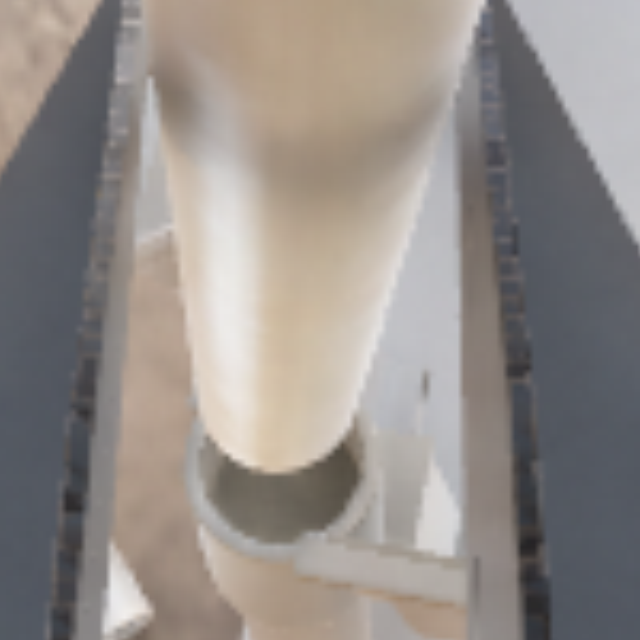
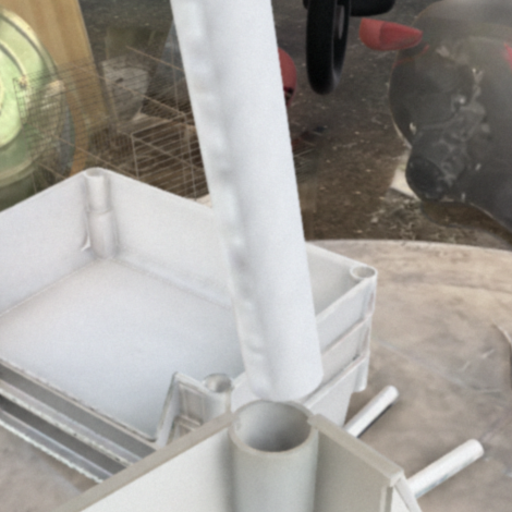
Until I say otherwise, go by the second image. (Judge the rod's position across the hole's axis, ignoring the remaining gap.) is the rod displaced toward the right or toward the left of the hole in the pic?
toward the right
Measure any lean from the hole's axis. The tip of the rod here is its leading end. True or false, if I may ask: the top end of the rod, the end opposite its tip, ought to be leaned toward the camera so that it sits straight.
True
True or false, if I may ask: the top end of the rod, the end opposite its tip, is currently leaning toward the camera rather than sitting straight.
False
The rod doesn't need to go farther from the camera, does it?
Yes, it does.
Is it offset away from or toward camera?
Toward
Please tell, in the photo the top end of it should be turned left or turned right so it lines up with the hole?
right
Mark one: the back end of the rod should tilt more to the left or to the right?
right
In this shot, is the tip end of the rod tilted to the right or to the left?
It's tilted to the right.
